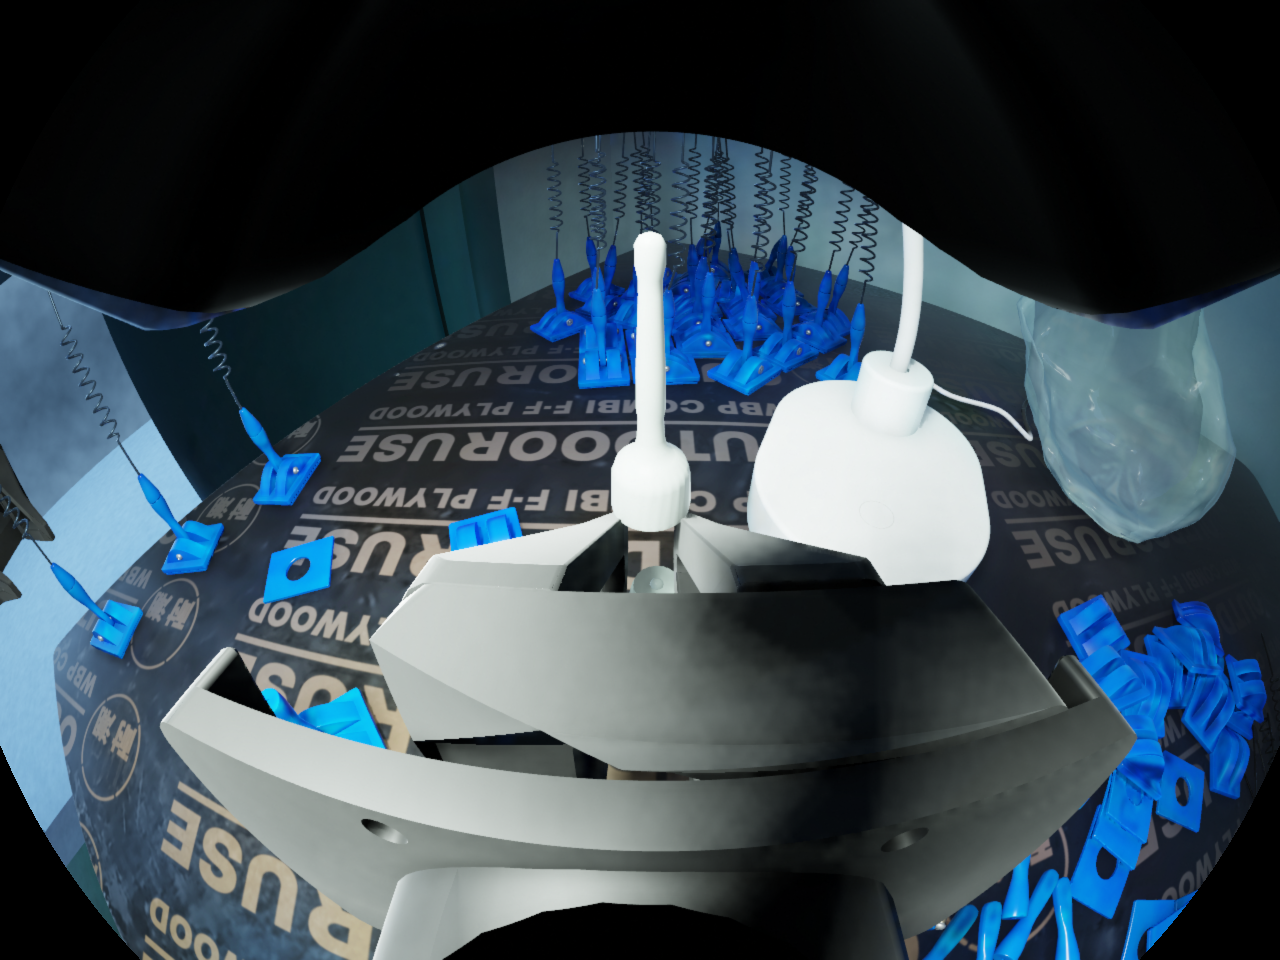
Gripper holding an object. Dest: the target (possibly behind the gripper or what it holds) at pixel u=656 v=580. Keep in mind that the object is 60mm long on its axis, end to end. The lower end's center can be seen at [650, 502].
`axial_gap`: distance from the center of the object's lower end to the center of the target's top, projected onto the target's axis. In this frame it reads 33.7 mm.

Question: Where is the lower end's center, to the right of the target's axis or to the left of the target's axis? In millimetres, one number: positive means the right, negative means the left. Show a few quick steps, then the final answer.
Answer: Lower end at [650, 502], target at [656, 580]
Gap along the axis ≈ 33.7 mm
Pushed straight on, it lands at [650, 586]
Its miss has a component of 6.1 px to the left
Scale that way ≈ 3.52 px/mm
Offset = 6.1 / 3.52 = 1.7 mm
=> -1.7

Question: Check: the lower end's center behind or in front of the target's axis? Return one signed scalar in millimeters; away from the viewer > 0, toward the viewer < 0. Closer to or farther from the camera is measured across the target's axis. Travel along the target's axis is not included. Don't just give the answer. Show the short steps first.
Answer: Lower end at [650, 502], target at [656, 580]
Gap along the axis ≈ 33.7 mm
Pushed straight on, it lands at [650, 586]
Its miss has a component of 5.9 px toward the viewer
Scale that way ≈ 2.86 px/mm
Offset = 5.9 / 2.86 = 2.1 mm
=> -2.1
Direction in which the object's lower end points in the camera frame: [0.01, 0.74, 0.68]
